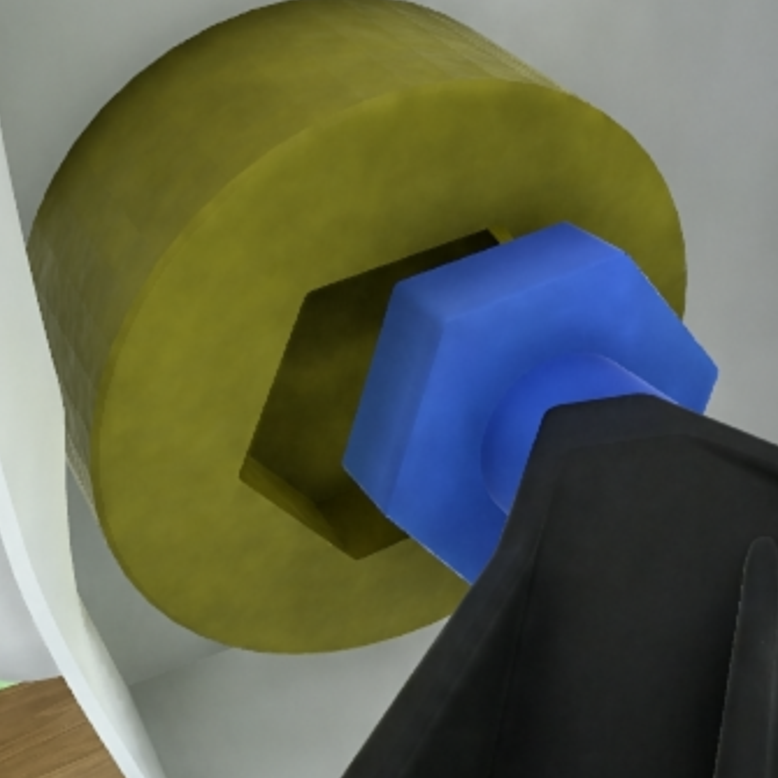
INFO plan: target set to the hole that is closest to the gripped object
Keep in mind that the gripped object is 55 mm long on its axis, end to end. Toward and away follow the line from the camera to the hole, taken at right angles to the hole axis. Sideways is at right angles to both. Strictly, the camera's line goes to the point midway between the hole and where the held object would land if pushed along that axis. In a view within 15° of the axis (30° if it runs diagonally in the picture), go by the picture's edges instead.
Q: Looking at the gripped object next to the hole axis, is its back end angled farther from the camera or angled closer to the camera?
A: closer
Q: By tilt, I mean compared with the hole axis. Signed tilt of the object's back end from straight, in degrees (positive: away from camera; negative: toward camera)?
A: -10°
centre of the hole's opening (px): (424, 402)
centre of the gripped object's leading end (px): (507, 395)
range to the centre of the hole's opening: 16.9 cm
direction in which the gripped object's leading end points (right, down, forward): [-0.46, -0.39, 0.80]
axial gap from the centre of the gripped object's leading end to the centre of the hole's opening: 8.2 mm
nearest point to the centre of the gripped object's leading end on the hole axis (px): (453, 434)
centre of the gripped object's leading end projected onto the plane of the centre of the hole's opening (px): (476, 364)
